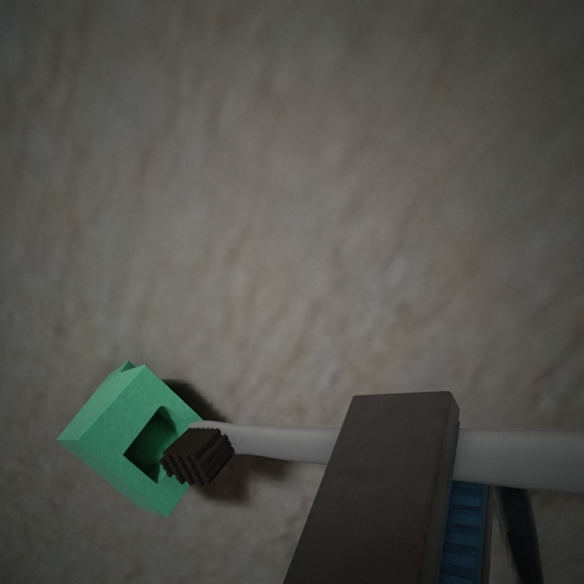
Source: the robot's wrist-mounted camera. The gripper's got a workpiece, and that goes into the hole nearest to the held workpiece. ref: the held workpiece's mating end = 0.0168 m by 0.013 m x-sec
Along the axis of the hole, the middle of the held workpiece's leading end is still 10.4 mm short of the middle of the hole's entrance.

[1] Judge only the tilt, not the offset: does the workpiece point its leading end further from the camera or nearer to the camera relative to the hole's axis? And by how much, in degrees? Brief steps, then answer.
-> If it were straight, the workpiece would be seen about 24° from end-on
It's seen about 38° from end-on
Its tail end leans 38 - 24 = 14° further from the camera, so its leading end points nearer to the camera
Answer: Nearer, 14 degrees
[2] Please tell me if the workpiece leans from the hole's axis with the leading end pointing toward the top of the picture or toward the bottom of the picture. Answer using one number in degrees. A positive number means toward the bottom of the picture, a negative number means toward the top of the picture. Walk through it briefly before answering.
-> Leading end at (178, 450)
50 mm back along its center line: (298, 458)
If it were straight, that would be at (264, 455)
The difference has a component of 2.3 px toward the bottom of the picture
At about 4.18 px/mm, that's 2.3 / 4.18 = 0.6 mm
Its tail end leans asin(0.6 / 50) = 1° that way, so its leading end points toward the top of the picture
Answer: -1
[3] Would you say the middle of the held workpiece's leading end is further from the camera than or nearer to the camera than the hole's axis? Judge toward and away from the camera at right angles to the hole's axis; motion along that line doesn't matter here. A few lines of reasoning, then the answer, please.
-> Leading end at (178, 450), hole at (161, 442)
Gap along the axis ≈ 10.4 mm
Pushed straight in, it lands at (165, 450)
Its miss has a component of 5.5 px further from the camera
Scale that way ≈ 2.75 px/mm
Offset = 5.5 / 2.75 = 2.0 mm
Answer: Further
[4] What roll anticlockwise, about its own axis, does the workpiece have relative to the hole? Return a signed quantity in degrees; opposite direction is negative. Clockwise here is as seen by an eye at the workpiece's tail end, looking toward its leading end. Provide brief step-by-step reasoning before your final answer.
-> Across its leading end, its midline runs from (173, 440) to (183, 460)
Matched to the hole, that would run from (171, 443) to (185, 458)
So it's rolled about 14° clockwise
Answer: -14
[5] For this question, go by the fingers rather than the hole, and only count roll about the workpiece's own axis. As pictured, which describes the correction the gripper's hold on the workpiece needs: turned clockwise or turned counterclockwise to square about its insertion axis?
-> It needs to be turned counterclockwise.
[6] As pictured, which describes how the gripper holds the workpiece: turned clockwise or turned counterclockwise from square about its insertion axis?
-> It's held turned clockwise from square.
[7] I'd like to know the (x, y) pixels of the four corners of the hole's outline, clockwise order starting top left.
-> (163, 402), (197, 433), (158, 486), (120, 453)
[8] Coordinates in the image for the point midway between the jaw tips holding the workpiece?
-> (422, 438)
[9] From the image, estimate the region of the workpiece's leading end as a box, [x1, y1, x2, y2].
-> [156, 427, 198, 474]
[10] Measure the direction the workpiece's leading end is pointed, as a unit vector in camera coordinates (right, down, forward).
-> [-0.78, 0.17, 0.60]
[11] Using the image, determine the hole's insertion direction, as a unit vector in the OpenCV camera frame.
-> [-0.61, 0.24, 0.75]
